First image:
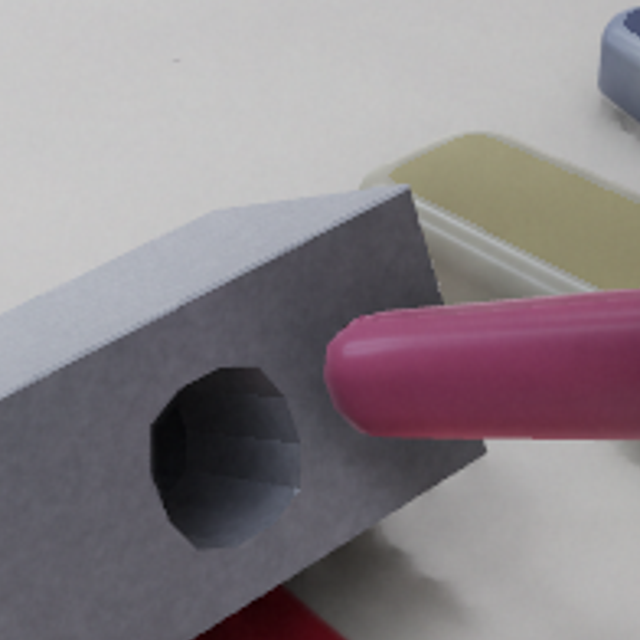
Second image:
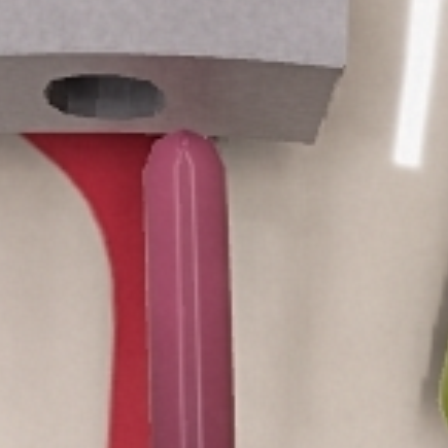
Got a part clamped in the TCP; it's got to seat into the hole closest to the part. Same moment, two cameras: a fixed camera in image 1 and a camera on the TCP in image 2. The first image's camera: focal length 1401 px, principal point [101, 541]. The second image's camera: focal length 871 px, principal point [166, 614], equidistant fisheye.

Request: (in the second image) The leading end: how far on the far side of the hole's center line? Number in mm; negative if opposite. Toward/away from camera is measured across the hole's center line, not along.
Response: -4.3
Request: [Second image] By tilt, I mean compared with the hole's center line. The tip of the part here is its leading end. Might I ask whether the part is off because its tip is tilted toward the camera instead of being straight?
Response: No
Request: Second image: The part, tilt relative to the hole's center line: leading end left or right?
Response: left
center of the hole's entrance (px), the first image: [228, 458]
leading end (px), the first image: [344, 376]
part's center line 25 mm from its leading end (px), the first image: [582, 365]
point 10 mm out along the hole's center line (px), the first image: [295, 468]
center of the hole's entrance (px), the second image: [105, 98]
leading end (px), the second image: [183, 132]
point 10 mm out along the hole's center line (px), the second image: [99, 169]
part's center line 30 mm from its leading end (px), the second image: [191, 370]
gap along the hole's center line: 5.7 mm
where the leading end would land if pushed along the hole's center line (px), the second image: [186, 91]
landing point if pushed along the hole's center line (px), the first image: [304, 374]
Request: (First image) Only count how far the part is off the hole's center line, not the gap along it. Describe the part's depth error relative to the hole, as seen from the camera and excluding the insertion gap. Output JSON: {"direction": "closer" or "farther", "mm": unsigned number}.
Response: {"direction": "farther", "mm": 7.4}
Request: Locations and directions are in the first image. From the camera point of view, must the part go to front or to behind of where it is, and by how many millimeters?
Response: To front, 7.4 mm
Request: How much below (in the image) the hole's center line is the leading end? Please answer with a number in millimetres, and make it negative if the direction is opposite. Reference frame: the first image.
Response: -8.0
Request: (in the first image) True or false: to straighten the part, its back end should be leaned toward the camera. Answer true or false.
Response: true
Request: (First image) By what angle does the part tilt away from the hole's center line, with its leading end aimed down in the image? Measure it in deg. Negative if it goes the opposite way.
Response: 3.7
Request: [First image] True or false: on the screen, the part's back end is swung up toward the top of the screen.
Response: True
